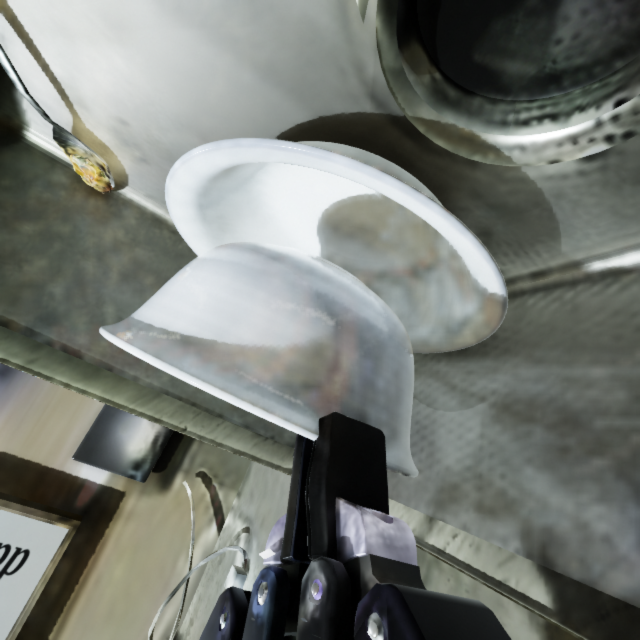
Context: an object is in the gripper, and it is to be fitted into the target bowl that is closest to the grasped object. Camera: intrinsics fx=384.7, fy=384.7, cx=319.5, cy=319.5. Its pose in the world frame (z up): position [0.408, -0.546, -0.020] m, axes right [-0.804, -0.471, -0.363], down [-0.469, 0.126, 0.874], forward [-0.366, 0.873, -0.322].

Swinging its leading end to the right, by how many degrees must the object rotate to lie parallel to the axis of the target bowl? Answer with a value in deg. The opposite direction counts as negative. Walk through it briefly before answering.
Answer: Leading end at (320,279)
50 mm back along its center line: (277,371)
If it were straight, that would be at (280,372)
The difference has a component of 3.4 px to the left
At about 2.17 px/mm, that's 3.4 / 2.17 = 1.6 mm
Its rear end leans asin(1.6 / 50) = 2° that way, so its leading end points to the right
Answer: -2
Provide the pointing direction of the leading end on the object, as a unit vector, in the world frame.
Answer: [0.01, -0.12, -0.99]
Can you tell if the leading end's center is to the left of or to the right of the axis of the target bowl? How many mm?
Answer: 3.4 mm left
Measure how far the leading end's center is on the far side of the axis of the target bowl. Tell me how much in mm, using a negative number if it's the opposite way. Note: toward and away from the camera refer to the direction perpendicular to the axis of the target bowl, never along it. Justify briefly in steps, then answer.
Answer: Leading end at (320,279), target bowl at (327,280)
Gap along the axis ≈ 8.1 mm
Pushed straight in, it lands at (326,266)
Its miss has a component of 12.8 px nearer to the camera
Scale that way ≈ 0.83 px/mm
Offset = 12.8 / 0.83 = 15.4 mm
Answer: -15.4
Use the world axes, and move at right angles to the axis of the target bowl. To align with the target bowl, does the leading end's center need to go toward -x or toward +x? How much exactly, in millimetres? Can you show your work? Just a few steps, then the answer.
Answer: Move to the right ≈ 3.4 mm, along [-0.93, -0.36, 0.00]
Move further from the camera ≈ 15.5 mm, along [-0.36, 0.93, 0.00]
x: 3.4 × -0.93 + 15.5 × -0.36 = -8.7 mm
Answer: 8.7 mm -x
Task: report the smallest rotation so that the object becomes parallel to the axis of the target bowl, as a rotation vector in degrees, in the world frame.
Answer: [7, 1, 0]
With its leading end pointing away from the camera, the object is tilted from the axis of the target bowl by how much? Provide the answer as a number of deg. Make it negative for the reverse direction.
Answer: -6
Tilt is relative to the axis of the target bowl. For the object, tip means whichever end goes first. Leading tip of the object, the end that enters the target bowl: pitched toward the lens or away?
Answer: Toward the lens
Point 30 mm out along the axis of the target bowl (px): (306,329)
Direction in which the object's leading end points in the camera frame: [0.41, -0.89, 0.21]
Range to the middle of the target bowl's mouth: 21.0 cm
